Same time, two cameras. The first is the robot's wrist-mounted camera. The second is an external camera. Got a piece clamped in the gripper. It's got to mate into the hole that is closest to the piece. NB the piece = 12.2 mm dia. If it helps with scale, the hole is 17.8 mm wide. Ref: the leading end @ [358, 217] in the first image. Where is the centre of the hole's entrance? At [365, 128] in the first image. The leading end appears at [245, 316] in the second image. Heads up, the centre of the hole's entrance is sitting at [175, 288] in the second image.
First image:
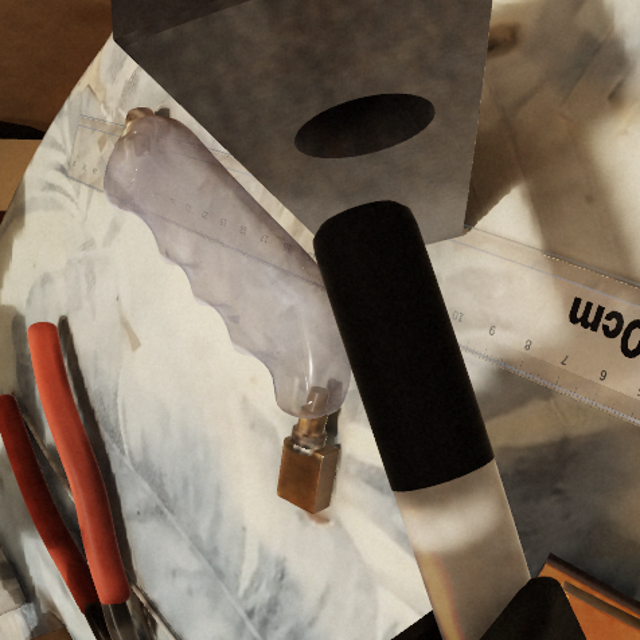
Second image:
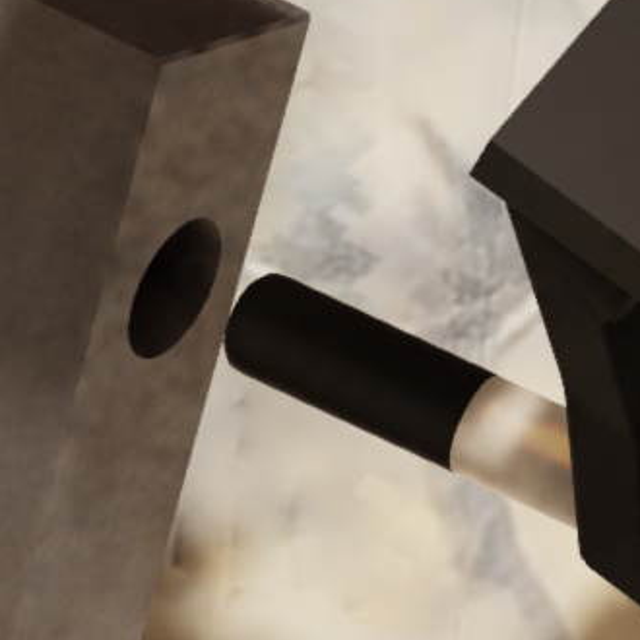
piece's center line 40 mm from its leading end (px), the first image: [467, 548]
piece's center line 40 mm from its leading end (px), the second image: [550, 458]
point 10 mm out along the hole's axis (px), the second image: [244, 323]
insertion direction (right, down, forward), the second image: [-0.83, -0.40, 0.40]
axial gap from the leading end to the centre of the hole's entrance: 12 mm
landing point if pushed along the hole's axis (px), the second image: [164, 275]
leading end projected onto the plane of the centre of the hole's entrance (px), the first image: [336, 128]
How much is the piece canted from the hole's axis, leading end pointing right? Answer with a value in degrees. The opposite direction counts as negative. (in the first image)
-5
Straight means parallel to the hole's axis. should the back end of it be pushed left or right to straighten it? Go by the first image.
left
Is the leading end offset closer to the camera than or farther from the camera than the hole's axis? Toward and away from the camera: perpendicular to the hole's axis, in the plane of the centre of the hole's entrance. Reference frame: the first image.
closer
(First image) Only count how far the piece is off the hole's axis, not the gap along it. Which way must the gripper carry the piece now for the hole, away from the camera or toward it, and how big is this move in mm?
Away from the camera, 2 mm.
